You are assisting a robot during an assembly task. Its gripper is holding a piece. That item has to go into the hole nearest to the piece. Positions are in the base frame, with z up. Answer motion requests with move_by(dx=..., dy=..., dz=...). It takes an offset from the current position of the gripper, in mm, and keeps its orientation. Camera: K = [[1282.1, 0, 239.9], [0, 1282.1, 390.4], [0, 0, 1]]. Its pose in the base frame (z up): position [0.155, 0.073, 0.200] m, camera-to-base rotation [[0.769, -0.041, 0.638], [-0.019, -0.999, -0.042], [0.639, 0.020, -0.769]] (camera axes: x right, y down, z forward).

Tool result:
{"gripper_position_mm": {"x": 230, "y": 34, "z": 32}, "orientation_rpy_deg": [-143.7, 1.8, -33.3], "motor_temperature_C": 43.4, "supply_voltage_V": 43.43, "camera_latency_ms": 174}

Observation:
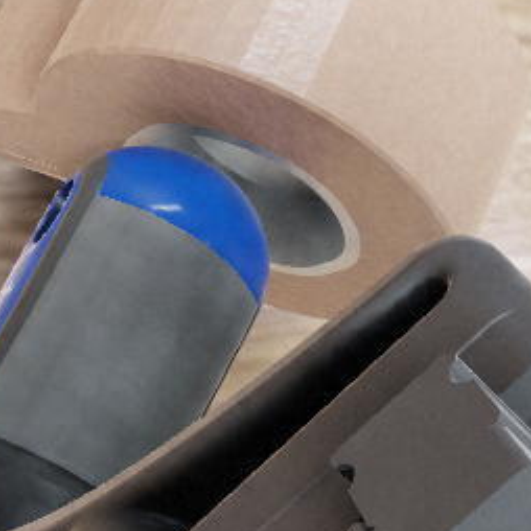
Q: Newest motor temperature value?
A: 43.4 C

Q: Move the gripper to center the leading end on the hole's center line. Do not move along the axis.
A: move_by(dx=8, dy=-5, dz=-1)
